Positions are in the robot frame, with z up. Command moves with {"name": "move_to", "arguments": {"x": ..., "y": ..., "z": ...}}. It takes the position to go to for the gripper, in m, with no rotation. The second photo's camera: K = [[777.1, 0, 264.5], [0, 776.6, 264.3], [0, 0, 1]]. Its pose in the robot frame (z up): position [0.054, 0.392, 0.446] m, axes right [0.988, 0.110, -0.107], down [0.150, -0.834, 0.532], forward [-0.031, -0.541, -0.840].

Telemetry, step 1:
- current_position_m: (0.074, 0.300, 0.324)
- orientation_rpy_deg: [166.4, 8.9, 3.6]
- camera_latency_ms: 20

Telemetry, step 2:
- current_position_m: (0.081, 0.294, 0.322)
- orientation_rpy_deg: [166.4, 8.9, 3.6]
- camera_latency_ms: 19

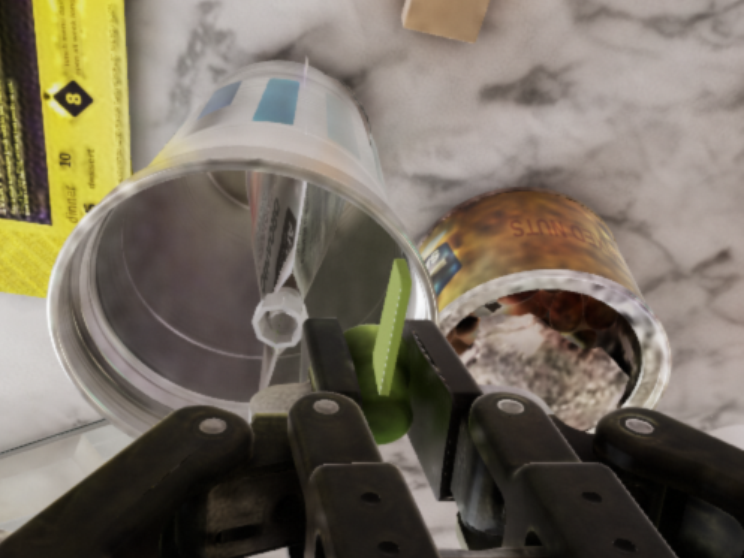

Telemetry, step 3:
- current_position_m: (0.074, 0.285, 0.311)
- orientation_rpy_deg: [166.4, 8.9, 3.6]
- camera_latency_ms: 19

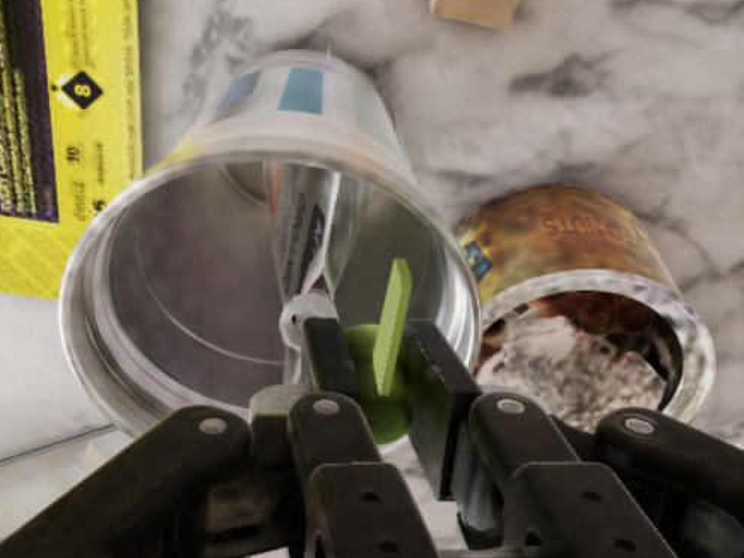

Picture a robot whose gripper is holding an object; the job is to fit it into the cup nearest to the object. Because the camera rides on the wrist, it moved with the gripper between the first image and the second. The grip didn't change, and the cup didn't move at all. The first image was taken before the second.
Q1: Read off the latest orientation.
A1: [166.4, 8.9, 3.6]
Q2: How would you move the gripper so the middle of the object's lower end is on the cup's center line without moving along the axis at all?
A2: {"name": "move_to", "arguments": {"x": 0.051, "y": 0.277, "z": 0.311}}
